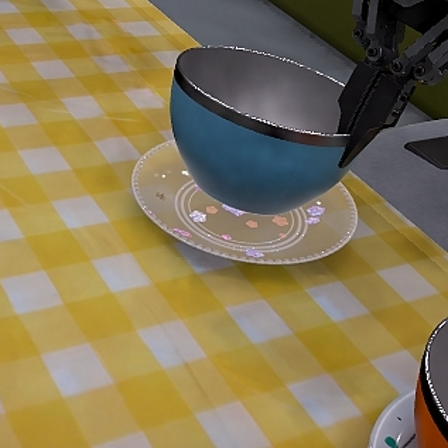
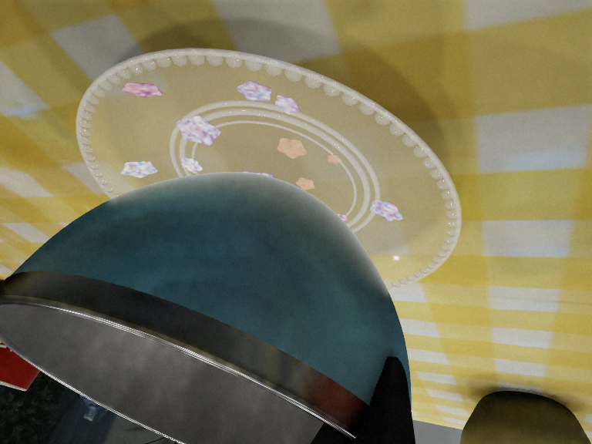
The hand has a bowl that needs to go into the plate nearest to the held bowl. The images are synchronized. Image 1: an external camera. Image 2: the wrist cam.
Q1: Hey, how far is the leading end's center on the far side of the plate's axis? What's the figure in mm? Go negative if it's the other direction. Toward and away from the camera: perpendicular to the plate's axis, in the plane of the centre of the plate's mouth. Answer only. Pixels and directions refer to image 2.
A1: 1.9
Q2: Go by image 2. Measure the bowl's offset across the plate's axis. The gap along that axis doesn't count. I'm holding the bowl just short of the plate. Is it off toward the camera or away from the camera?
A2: It's off away from the camera.
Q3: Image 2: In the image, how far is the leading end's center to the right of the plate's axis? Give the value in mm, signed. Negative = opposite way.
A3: 6.3
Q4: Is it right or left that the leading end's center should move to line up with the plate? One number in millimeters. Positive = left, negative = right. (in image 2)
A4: 6.3
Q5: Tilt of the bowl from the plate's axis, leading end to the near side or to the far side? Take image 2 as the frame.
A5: Far side
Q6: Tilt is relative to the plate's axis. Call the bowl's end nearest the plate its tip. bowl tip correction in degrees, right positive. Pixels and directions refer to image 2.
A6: -6
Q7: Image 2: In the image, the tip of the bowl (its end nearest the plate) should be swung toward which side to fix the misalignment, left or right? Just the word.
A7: left
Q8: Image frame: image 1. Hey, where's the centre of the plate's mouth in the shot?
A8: (245, 192)
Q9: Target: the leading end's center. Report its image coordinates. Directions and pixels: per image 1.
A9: (244, 186)
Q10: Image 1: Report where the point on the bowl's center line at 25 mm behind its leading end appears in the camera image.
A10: (255, 151)
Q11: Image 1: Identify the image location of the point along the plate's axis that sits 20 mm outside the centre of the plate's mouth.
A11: (251, 165)
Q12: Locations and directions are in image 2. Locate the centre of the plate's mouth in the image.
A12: (262, 213)
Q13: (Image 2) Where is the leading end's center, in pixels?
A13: (271, 237)
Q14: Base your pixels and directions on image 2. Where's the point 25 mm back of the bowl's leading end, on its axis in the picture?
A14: (246, 292)
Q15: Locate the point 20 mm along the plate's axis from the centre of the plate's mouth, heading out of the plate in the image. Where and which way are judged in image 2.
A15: (246, 259)
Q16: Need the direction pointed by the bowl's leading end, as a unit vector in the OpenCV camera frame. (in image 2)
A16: [0.32, -0.74, 0.59]
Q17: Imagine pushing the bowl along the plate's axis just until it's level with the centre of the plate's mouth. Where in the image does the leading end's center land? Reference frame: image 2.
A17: (277, 221)
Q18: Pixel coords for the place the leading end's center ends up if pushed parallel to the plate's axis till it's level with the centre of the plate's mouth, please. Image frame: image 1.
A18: (241, 196)
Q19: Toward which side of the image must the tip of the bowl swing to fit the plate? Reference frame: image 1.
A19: Right
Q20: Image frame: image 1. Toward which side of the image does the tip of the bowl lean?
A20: Left
